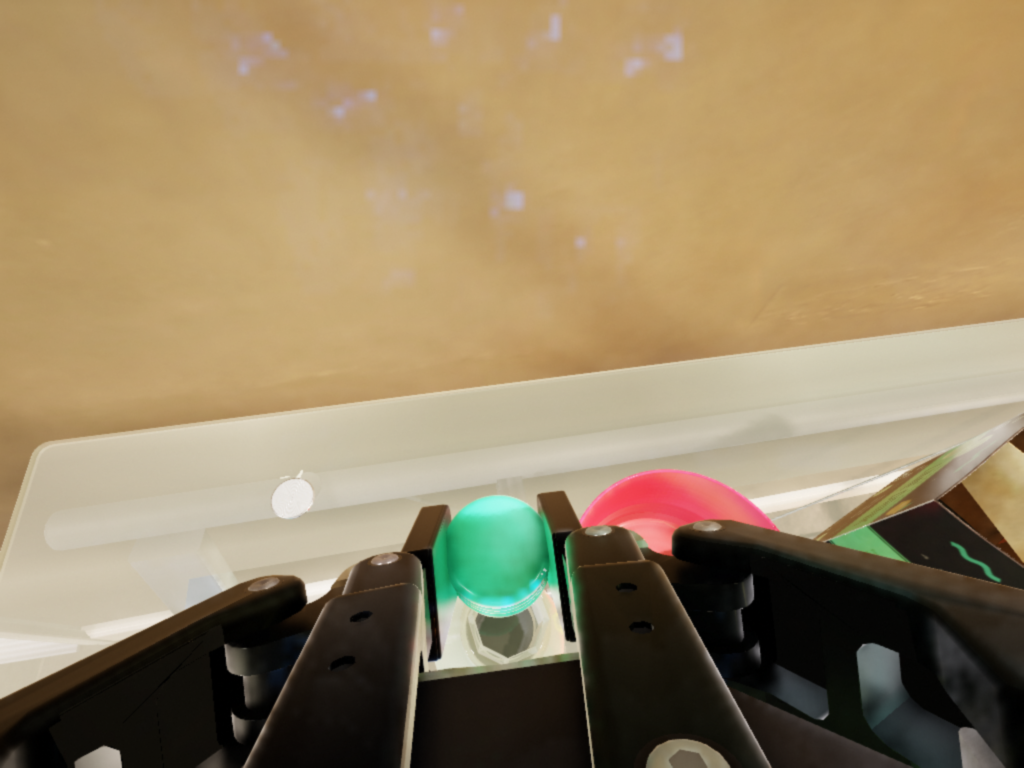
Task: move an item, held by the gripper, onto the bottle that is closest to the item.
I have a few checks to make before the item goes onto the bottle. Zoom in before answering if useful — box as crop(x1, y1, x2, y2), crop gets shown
crop(290, 400, 620, 730)
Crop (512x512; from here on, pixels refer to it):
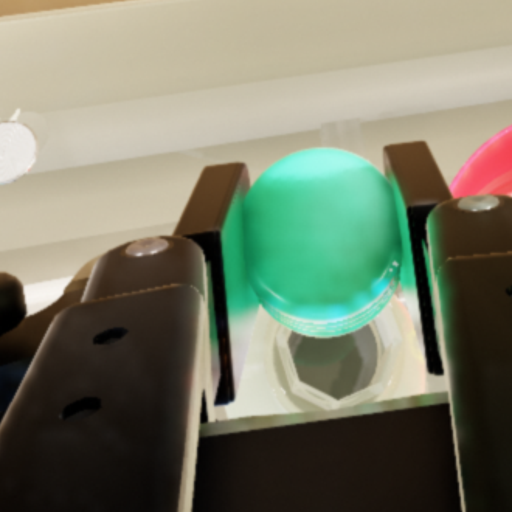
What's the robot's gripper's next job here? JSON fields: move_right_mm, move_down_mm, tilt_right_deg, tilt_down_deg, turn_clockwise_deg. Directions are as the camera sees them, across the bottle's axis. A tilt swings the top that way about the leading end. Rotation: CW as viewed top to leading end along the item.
{"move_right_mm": 2.6, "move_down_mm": 12.5, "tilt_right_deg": 5, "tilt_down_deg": 3, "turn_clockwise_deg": 0}
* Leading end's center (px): (325, 254)
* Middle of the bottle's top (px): (339, 338)
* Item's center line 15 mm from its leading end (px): (320, 229)
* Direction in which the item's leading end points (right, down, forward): [0.03, 0.56, 0.83]
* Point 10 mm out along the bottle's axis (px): (343, 331)
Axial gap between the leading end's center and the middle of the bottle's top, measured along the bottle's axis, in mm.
Unclear when looking along the axis: probably 0 to 10 mm. A look from the side would settle it.
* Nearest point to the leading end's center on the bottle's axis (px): (340, 336)
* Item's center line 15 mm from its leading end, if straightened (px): (329, 234)
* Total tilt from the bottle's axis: 6°
